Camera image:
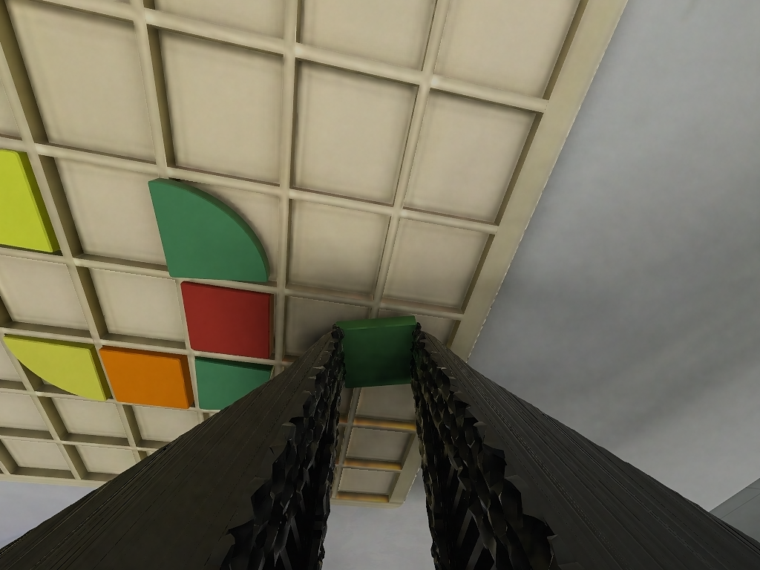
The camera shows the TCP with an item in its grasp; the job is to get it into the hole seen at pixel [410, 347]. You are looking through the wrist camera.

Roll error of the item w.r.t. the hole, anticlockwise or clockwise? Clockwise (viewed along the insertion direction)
Anticlockwise
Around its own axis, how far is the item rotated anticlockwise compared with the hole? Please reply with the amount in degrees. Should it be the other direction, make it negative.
15
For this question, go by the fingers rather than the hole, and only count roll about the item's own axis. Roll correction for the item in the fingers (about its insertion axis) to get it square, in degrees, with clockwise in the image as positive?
6°
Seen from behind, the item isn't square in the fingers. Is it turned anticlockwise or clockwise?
anticlockwise
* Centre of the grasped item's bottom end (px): (378, 348)
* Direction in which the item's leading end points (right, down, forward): [-0.02, -0.47, 0.88]
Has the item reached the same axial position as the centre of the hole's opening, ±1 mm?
Yes
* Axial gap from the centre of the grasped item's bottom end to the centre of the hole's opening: 0.5 mm
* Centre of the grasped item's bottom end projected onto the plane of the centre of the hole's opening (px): (378, 347)
